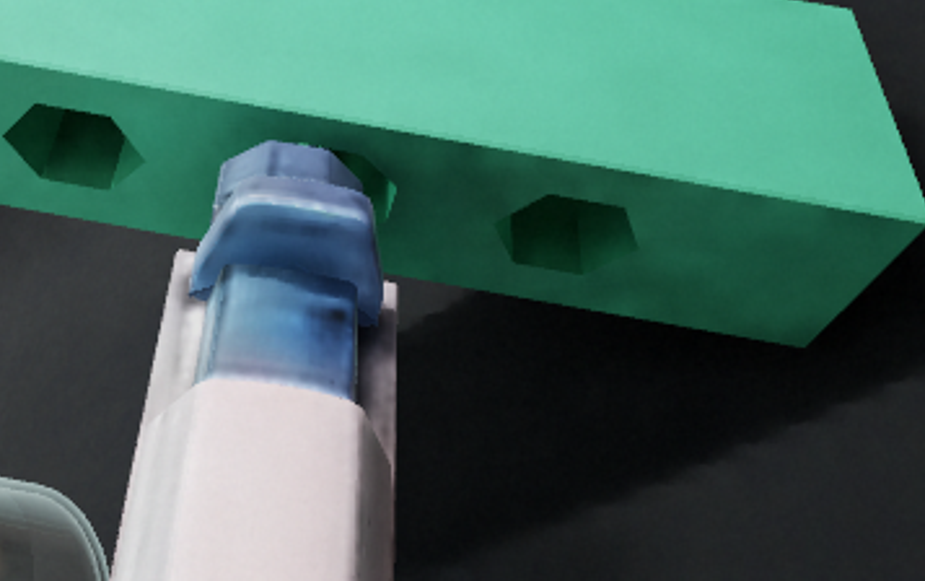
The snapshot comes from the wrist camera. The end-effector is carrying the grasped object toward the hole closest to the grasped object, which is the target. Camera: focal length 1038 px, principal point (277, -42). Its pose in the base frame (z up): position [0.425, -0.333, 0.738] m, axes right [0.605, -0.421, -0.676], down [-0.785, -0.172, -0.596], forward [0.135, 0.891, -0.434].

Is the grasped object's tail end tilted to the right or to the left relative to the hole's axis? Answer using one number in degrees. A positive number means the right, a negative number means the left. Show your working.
Leading end at (289, 190)
30 mm back along its center line: (264, 424)
If it were straight, that would be at (253, 439)
The difference has a component of 9.2 px to the right
At about 10.01 px/mm, that's 9.2 / 10.01 = 0.9 mm
Its tail end leans asin(0.9 / 30) = 2° that way, so its leading end points to the left
Answer: 2

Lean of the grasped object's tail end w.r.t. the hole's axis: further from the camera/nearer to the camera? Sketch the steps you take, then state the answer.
If it were straight, the grasped object would be seen about 56° from end-on
It's seen about 49° from end-on
Its tail end leans 56 - 49 = 7° nearer to the camera, so its leading end points further from the camera
Answer: Nearer

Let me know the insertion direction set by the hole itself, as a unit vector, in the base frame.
[0.70, 0.71, 0.00]

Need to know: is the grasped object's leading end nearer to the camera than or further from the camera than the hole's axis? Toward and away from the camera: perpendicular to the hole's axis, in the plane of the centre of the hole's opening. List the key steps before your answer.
Leading end at (289, 190), hole at (319, 192)
Gap along the axis ≈ 4.7 mm
Pushed straight in, it lands at (293, 159)
Its miss has a component of 29.4 px nearer to the camera
Scale that way ≈ 4.62 px/mm
Offset = 29.4 / 4.62 = 6.4 mm
Answer: Nearer

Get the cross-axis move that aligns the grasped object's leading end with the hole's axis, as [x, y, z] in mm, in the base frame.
[-1.4, 1.4, -7.1]

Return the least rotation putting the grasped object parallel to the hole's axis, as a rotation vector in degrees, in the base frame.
[2, -2, -6]
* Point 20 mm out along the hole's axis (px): (302, 337)
